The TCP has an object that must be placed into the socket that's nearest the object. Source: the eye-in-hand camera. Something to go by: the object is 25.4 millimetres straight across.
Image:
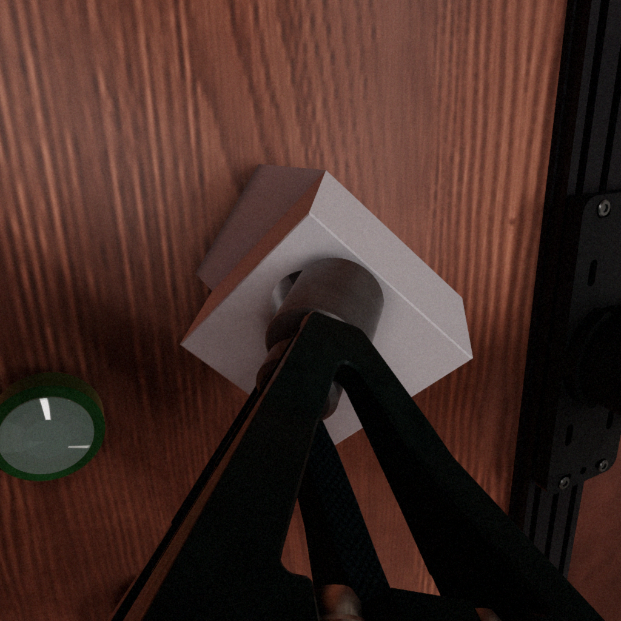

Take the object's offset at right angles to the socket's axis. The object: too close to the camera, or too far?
Too close
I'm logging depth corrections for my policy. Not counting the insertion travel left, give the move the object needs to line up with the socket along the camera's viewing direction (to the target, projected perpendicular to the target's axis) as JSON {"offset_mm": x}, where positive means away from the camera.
{"offset_mm": 10}
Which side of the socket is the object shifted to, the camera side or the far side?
The camera side, 10 mm.
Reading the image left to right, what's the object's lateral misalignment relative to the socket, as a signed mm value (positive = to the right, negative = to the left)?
+6 mm
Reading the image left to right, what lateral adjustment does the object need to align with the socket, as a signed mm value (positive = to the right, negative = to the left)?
-6 mm
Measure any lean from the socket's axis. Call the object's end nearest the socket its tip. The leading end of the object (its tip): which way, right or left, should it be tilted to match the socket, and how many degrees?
Left, 7°
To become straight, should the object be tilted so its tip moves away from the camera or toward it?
It should be tilted so its tip moves away from the camera.
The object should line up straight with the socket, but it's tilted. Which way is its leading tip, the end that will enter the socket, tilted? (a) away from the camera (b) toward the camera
b
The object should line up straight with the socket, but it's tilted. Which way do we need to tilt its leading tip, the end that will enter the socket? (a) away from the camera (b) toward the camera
a
